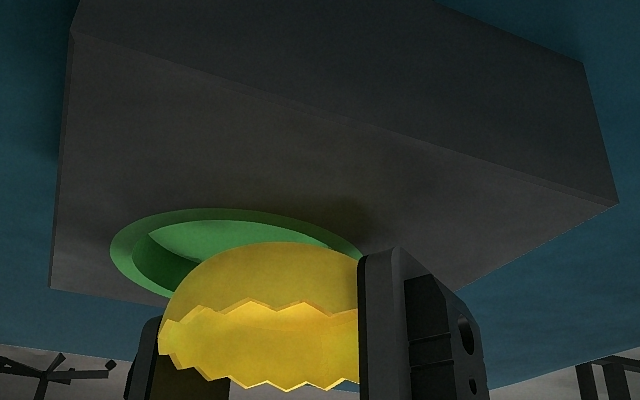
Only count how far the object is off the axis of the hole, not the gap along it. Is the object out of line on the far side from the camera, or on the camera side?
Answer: On the camera side, 16.8 mm.

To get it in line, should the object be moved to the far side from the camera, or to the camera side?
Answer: To the far side from the camera, 16.8 mm.

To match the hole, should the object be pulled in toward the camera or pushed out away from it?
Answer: Pushed out

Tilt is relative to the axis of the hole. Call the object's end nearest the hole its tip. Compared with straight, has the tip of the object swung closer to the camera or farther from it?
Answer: farther

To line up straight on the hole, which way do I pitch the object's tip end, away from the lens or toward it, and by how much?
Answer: Toward the lens, 3.8°

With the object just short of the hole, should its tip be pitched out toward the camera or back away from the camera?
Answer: Out toward the camera

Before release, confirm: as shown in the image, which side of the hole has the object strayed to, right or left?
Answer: Right

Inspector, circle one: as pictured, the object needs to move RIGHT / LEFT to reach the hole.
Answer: Left

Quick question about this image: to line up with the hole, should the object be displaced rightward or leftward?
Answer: It should be displaced leftward.
